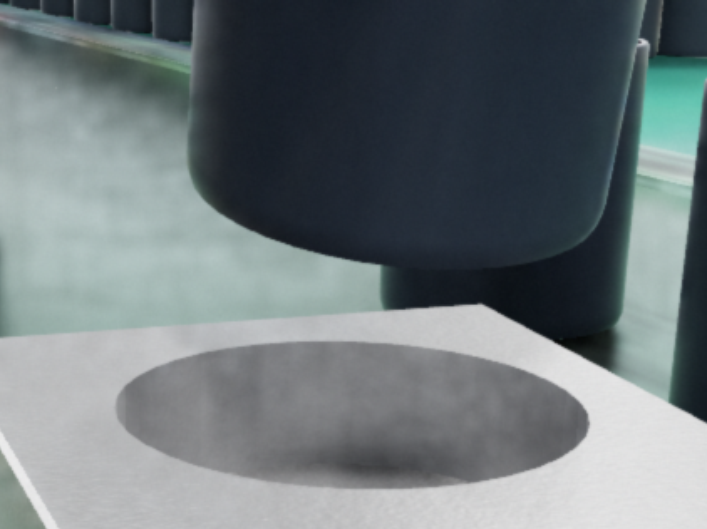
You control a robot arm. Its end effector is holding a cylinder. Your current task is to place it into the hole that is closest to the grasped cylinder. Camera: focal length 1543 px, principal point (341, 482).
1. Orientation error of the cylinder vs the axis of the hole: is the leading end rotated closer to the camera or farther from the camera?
Farther
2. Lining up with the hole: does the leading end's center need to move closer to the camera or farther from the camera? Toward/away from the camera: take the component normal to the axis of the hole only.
Closer
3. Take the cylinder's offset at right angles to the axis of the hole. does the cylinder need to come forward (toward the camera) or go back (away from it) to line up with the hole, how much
forward, 26.3 mm
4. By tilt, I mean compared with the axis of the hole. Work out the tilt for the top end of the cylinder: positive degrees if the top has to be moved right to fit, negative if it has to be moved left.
-4°
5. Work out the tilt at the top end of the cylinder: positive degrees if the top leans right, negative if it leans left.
+4°
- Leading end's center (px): (394, 190)
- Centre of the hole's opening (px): (352, 404)
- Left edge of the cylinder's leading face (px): (189, 168)
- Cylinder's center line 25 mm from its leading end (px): (414, 24)
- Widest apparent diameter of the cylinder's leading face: 410 px
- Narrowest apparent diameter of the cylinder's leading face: 147 px
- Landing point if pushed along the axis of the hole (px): (386, 354)
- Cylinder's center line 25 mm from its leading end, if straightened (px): (402, 18)
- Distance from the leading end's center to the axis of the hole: 26.7 mm
